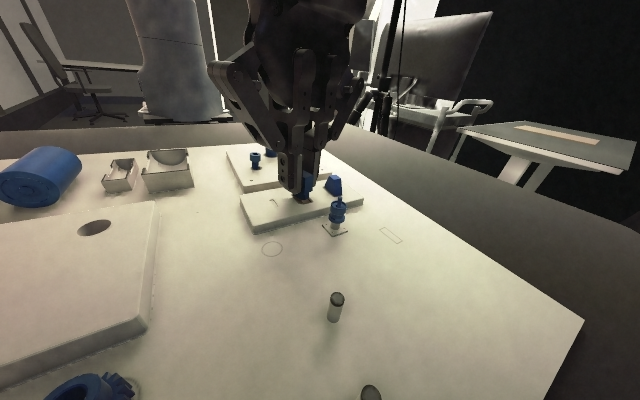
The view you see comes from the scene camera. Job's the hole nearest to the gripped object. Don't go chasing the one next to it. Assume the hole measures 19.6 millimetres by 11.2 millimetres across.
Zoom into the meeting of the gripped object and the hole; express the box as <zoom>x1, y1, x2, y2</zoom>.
<zoom>240, 150, 340, 250</zoom>
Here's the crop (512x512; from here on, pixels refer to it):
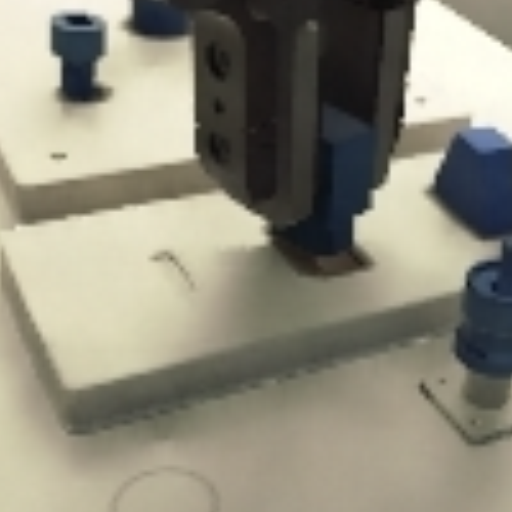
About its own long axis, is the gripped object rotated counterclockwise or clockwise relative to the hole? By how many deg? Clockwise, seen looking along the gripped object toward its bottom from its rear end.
Counterclockwise, 22°
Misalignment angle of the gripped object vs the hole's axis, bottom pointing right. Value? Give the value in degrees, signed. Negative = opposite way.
1
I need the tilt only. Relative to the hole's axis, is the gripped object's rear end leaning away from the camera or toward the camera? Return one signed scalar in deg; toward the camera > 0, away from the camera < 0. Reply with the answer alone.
-1
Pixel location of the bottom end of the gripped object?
(307, 237)
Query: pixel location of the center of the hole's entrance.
(314, 244)
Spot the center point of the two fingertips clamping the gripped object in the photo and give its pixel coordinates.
(302, 156)
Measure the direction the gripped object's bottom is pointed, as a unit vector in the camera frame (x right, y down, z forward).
[-0.09, 0.85, 0.53]
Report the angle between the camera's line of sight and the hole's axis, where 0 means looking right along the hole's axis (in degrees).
58°
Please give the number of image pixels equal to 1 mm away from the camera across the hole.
2.7
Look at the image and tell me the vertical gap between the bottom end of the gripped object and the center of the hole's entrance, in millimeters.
0.7 mm
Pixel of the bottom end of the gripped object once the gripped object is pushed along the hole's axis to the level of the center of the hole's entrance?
(307, 240)
